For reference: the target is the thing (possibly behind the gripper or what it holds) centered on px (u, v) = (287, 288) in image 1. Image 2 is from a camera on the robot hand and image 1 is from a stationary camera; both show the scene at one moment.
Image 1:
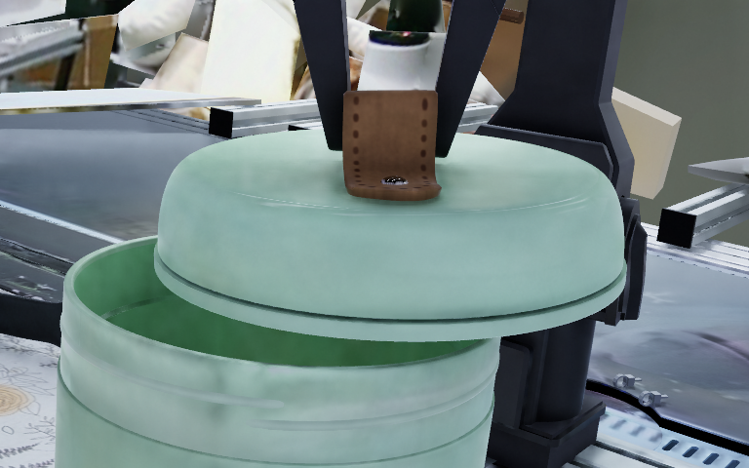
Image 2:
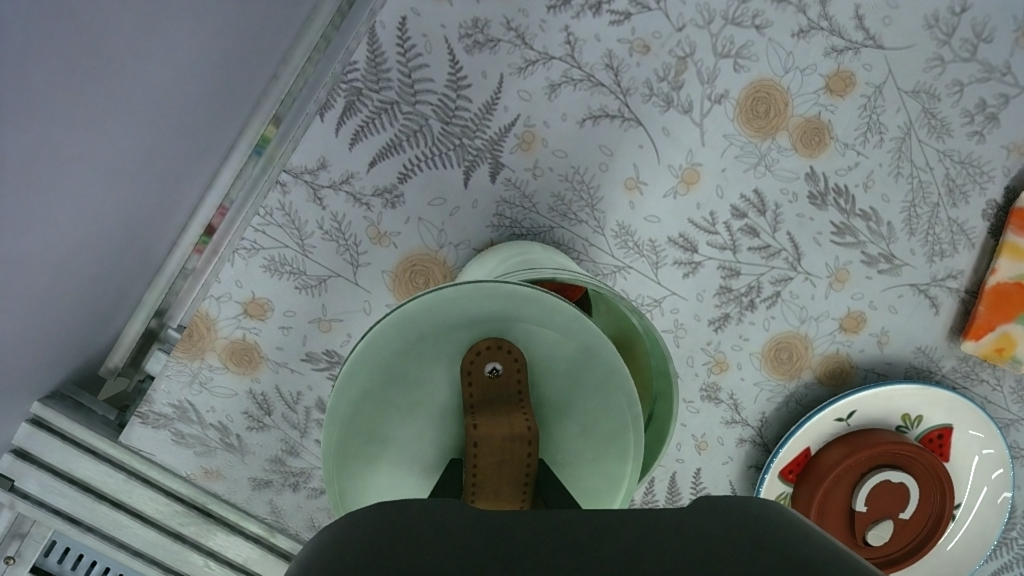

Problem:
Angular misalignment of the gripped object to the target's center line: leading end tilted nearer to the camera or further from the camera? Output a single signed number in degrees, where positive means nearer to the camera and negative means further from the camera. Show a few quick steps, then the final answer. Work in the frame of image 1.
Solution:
If it were straight, the gripped object would be seen about 74° from end-on
It's seen about 74° from end-on
Its back end leans 74 - 74 = 0°
=> 0
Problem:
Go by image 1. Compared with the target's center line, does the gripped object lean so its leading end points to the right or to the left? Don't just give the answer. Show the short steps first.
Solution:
Leading end at [389, 261]
30 mm back along its center line: [393, 139]
If it were straight, that would be at [403, 139]
The difference has a component of 9.9 px to the left
At about 4.24 px/mm, that's 9.9 / 4.24 = 2.3 mm
Its back end leans asin(2.3 / 30) = 4° that way, so its leading end points to the right
=> Right
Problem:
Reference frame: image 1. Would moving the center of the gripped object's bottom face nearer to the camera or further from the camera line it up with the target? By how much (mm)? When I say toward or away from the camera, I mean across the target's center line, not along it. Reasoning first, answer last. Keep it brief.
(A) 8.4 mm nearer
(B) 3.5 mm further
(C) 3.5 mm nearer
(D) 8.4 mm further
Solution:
Image 1: leading end at [389, 261], target at [287, 288]
Image 2: leading end at [486, 428], target at [547, 409]
Let g be the gap along the axis, d the offset away from image 1's camera, and s the offset to the right in image 1
s ≈ 23.8 mm
In image 1 it looks 8.6 mm out along the axis: 0.95 g + 0.3 d - 0.01 s = 8.6
In image 2 it looks 0.7 mm out along the axis: 0.44 g + 0.86 d - 0.25 s = 0.7
Solving: g = 8.2 mm, d = 3.5 mm
=> C
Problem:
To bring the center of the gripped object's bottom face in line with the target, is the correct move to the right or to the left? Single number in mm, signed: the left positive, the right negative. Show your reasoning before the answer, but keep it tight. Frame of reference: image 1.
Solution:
Leading end at [389, 261], target at [287, 288]
Gap along the axis ≈ 8.3 mm
Pushed straight on, it lands at [385, 293]
Its miss has a component of 98.1 px to the right
Scale that way ≈ 4.13 px/mm
Offset = 98.1 / 4.13 = 23.8 mm
=> 23.8
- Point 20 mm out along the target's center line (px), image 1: [295, 207]
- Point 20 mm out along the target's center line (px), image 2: [554, 434]
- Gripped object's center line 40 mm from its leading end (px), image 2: [495, 494]
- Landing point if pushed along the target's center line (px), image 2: [486, 417]
